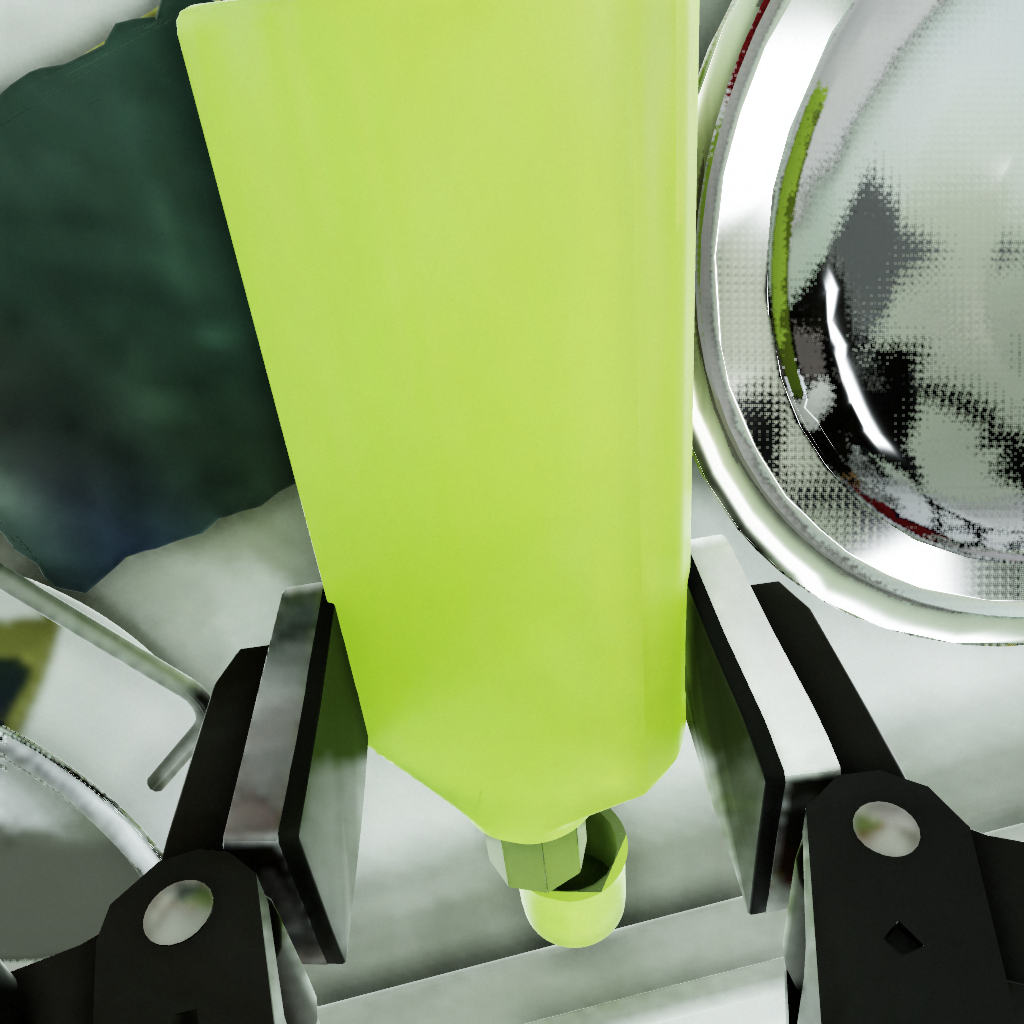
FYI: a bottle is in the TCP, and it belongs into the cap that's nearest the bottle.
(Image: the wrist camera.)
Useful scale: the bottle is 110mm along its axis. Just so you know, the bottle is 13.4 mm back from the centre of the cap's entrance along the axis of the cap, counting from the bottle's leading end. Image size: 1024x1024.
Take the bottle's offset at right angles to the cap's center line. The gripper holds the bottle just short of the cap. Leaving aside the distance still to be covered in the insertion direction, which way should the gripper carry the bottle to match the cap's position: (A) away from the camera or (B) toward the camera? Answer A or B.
A

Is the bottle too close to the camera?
Yes.

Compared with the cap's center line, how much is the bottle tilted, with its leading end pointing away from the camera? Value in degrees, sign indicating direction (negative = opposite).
-5

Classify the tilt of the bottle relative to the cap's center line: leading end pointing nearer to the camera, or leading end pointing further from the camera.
Nearer

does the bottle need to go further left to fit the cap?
no

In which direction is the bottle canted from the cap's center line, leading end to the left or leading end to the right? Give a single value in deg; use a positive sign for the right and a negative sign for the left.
-1

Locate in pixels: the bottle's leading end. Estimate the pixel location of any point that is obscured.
(538, 849)

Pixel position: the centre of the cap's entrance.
(567, 844)

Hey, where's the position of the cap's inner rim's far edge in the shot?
(561, 802)

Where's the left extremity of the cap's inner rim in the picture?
(519, 851)

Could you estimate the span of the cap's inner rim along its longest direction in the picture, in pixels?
98 px

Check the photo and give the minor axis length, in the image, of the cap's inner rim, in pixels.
88 px

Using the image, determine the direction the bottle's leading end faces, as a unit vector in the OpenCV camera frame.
[0.10, 0.84, 0.53]

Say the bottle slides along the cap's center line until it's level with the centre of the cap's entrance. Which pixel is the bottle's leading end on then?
(545, 897)

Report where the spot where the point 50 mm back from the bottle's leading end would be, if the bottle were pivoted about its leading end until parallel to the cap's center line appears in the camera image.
(500, 600)
